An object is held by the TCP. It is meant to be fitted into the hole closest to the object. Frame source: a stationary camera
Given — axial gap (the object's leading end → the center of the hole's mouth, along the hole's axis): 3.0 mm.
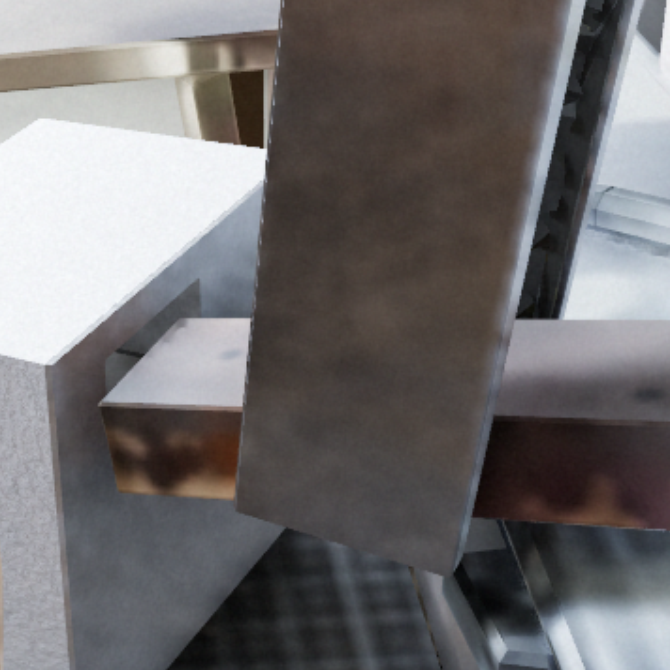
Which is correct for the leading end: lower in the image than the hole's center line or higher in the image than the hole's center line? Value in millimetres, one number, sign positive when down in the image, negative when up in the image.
4.7
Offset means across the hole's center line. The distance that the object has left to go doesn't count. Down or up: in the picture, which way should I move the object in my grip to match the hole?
up
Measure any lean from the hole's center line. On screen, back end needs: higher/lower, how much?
Lower, 10°
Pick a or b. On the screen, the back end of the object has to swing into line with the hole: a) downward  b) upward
a
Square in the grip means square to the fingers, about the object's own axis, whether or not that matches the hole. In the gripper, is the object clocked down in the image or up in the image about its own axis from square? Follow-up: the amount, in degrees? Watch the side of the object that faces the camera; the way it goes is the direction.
0°
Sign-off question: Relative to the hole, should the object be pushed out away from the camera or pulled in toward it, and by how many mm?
Out away from the camera, 5.9 mm
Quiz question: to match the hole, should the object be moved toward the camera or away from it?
Away from it
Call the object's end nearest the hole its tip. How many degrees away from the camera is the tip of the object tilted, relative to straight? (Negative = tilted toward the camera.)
2°
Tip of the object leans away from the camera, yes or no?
Yes
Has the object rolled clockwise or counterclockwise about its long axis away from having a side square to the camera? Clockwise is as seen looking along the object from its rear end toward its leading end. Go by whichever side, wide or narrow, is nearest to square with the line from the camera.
Counterclockwise
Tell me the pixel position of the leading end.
(148, 403)
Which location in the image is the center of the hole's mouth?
(156, 365)
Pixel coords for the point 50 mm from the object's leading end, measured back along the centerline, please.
(587, 418)
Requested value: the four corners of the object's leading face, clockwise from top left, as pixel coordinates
(177, 316), (194, 404), (116, 494), (96, 403)
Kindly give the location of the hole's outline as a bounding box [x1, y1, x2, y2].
[104, 276, 202, 458]
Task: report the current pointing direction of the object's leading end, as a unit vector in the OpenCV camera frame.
[-0.83, -0.07, 0.55]
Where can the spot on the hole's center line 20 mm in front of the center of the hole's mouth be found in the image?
(308, 399)
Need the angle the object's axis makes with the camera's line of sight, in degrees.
63°
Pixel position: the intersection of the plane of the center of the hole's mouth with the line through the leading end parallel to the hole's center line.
(126, 398)
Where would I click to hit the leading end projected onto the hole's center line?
(177, 370)
